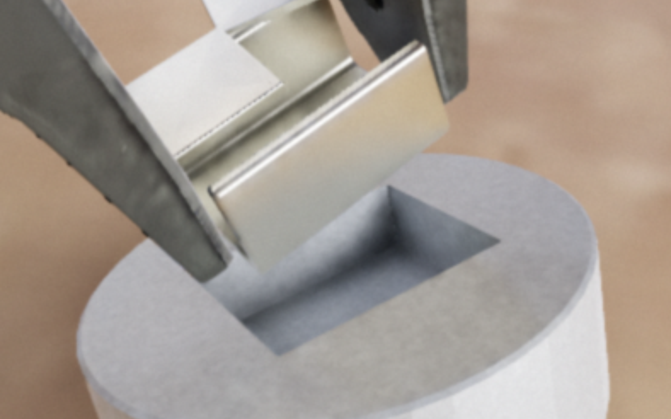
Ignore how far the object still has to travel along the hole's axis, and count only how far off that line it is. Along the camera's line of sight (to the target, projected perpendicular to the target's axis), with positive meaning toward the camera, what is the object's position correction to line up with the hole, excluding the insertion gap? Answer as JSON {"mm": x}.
{"mm": -2.3}
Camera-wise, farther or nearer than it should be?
Nearer
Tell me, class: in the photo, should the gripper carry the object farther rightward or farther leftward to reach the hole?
It should carry it farther rightward.
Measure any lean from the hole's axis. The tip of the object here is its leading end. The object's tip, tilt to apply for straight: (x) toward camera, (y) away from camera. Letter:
x
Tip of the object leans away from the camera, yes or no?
Yes
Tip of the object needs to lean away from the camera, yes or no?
No
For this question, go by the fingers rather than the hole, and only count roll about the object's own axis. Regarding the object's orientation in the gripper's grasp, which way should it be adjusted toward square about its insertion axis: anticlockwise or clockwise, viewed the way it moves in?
Clockwise
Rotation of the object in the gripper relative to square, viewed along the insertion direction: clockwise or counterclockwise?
Counterclockwise
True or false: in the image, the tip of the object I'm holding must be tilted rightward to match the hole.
False
